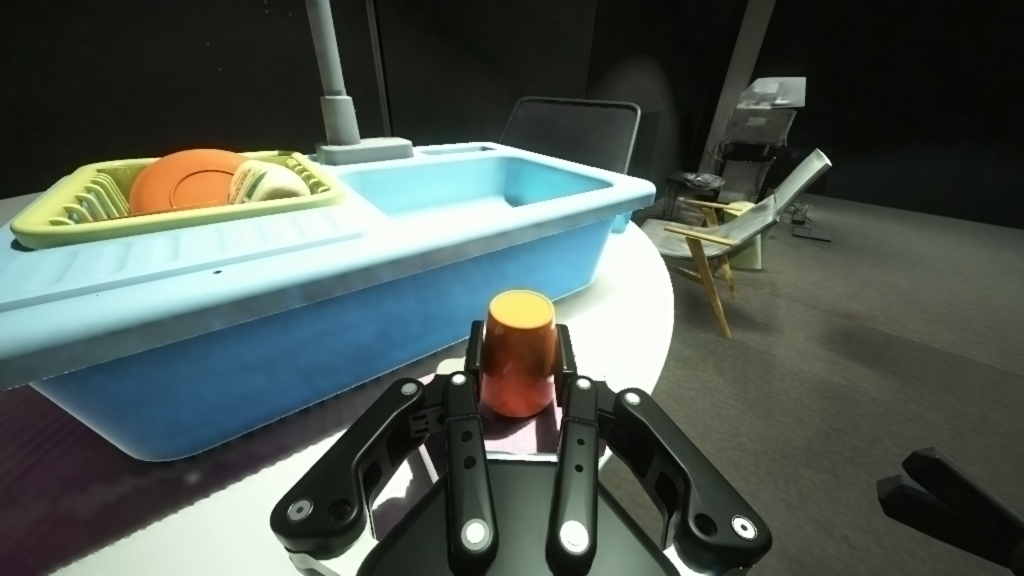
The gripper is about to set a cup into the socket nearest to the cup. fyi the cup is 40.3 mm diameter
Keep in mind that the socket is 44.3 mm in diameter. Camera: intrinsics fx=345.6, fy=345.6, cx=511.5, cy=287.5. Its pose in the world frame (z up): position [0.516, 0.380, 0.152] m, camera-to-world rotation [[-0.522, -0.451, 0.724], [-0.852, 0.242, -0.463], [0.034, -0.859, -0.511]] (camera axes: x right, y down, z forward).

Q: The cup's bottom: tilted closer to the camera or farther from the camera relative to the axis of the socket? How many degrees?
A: farther, 1°
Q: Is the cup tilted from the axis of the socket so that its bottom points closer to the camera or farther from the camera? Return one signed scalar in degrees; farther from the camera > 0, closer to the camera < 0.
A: 1
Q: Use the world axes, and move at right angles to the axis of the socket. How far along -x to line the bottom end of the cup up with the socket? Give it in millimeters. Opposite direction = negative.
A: -2.2
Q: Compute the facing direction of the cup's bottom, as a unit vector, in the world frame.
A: [0.03, 0.00, -1.00]
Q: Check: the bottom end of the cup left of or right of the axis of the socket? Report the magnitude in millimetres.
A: right, 3.8 mm
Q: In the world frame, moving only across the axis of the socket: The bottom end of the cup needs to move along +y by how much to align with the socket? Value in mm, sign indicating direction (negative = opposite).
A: 3.1
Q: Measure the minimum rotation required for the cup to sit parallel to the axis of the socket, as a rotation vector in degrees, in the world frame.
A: [0, 2, 0]
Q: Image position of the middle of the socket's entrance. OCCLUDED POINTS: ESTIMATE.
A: [509, 389]
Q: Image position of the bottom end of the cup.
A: [516, 386]
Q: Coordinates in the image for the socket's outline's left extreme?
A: [469, 387]
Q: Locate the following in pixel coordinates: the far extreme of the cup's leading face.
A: [517, 360]
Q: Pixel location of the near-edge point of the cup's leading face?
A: [515, 417]
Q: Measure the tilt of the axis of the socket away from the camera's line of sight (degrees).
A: 43°
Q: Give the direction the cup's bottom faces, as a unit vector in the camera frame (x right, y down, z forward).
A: [-0.04, 0.85, 0.53]
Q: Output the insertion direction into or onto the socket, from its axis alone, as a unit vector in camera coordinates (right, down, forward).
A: [-0.03, 0.86, 0.51]
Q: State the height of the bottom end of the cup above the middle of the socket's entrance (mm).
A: 3.1 mm
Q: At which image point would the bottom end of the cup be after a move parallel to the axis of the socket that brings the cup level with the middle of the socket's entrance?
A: [516, 390]
